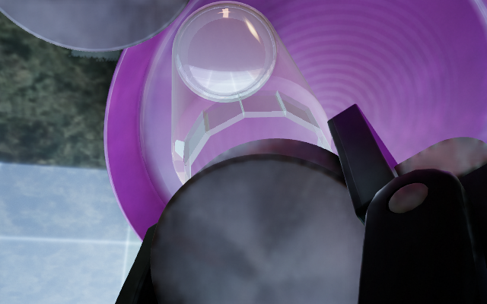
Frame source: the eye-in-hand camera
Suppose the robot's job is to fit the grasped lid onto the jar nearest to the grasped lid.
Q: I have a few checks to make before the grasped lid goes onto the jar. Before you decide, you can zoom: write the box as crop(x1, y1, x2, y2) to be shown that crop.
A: crop(130, 14, 420, 304)
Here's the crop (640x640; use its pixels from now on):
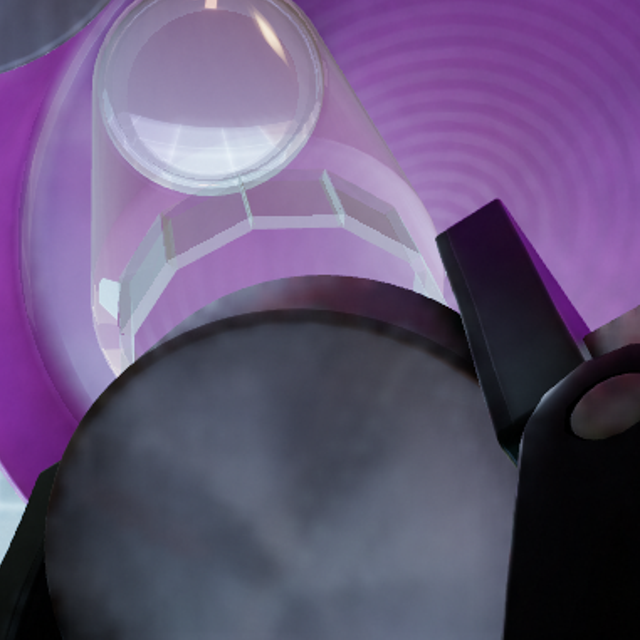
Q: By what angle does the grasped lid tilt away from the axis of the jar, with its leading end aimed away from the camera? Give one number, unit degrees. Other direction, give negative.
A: 23
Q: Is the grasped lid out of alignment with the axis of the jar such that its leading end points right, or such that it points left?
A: right
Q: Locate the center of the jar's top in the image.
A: [288, 364]
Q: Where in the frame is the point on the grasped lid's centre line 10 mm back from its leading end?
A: [313, 555]
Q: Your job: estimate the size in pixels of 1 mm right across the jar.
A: 9.3
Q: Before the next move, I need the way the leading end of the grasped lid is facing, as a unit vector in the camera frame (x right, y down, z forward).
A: [0.20, -0.21, 0.96]
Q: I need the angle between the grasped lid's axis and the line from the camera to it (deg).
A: 24
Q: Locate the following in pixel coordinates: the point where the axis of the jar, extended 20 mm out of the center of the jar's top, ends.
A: [322, 486]
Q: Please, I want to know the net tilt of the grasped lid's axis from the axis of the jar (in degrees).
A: 26
